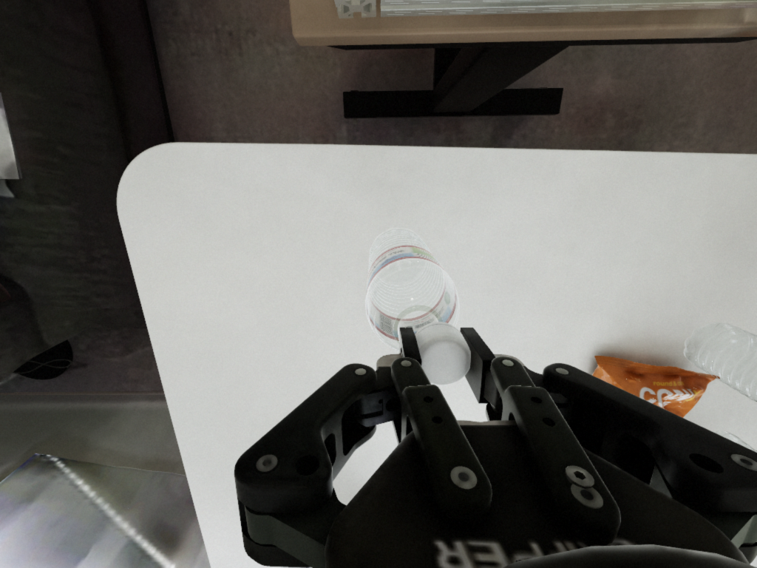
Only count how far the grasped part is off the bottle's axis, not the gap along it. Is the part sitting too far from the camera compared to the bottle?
Yes
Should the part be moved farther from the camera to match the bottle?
No
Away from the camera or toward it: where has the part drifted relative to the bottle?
Away from it
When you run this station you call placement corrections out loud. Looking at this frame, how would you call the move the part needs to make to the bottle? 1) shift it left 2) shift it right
1
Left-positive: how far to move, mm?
6.9 mm
